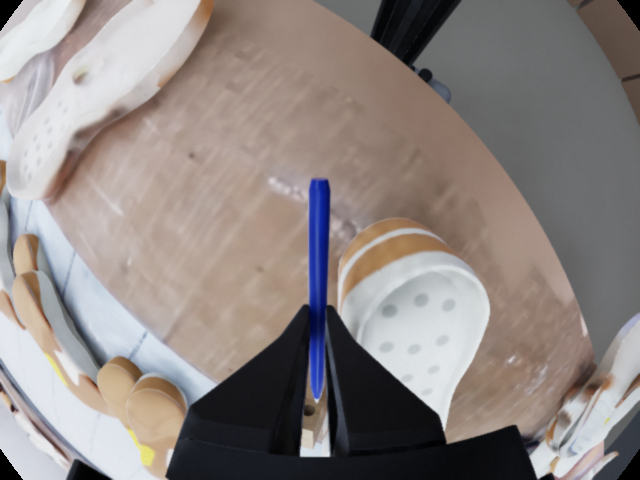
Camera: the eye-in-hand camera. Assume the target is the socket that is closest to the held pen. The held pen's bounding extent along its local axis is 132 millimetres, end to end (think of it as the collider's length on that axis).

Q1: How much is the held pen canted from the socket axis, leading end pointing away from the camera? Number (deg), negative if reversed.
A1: -1.1

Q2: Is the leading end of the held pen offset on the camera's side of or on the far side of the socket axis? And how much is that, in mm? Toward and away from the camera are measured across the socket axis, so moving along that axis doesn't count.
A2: camera's side, 6.9 mm

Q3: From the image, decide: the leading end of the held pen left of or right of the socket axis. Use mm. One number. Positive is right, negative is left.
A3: 5.7

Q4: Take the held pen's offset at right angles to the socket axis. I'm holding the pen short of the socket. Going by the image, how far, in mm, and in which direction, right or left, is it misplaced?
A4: 5.7 mm, right

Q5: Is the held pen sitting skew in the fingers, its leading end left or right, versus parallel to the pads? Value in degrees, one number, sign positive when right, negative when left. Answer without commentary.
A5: -0.1

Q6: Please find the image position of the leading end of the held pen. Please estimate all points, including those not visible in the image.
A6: (316, 402)

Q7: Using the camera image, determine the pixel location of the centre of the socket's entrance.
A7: (308, 410)

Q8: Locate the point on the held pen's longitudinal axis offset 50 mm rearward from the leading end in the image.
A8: (317, 350)

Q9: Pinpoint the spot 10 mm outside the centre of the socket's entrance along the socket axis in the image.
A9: (308, 403)

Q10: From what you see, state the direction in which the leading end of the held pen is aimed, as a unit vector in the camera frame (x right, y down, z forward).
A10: [-0.01, 0.92, 0.39]

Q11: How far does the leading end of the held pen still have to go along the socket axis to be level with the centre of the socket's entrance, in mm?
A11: 23.1 mm

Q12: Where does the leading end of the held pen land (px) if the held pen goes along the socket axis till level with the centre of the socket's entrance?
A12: (316, 418)
